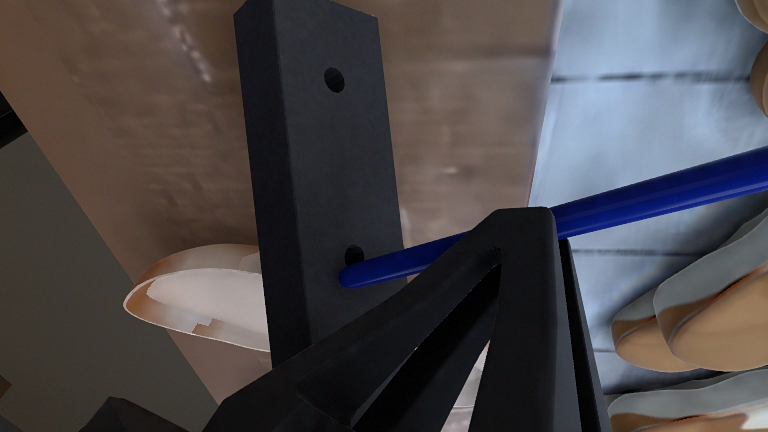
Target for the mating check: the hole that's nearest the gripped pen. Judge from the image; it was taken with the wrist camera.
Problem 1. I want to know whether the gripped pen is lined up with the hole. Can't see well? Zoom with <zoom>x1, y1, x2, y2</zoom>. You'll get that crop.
<zoom>300, 190, 430, 320</zoom>
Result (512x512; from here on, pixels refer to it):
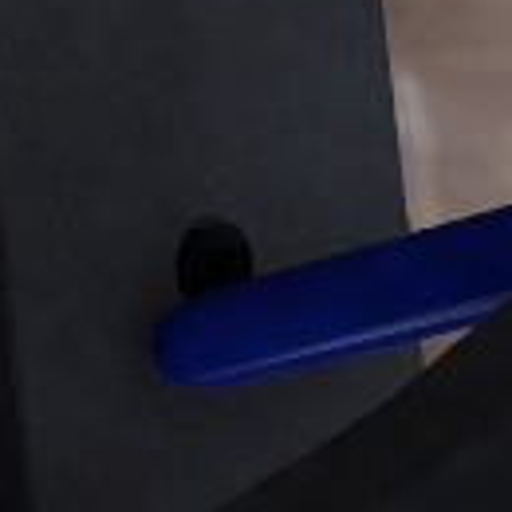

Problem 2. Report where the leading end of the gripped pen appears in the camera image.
[175, 349]

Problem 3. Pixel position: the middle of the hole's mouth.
[215, 265]

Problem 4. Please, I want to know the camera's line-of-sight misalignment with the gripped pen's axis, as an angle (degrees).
49 degrees

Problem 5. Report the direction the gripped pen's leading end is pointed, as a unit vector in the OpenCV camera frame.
[-0.79, 0.28, 0.55]

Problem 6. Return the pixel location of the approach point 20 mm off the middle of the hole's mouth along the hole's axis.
[378, 262]

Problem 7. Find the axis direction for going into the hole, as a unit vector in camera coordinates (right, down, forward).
[-0.69, 0.08, 0.72]

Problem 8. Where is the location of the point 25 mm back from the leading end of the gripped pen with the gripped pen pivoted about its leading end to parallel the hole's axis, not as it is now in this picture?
[394, 358]

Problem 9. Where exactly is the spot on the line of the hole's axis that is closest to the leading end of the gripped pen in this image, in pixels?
[238, 265]

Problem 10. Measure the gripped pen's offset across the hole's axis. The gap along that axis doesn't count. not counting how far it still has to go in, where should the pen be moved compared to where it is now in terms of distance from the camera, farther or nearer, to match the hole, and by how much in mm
farther, 6.6 mm

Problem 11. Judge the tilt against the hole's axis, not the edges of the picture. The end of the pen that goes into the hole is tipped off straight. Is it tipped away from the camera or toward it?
toward

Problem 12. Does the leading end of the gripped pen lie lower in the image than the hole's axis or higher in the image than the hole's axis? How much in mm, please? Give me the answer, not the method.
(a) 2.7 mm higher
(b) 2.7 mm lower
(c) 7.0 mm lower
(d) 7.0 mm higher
c

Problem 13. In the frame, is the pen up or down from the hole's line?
It's down from the line in the frame.

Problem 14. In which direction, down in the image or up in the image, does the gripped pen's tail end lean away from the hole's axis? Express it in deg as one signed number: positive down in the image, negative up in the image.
-12
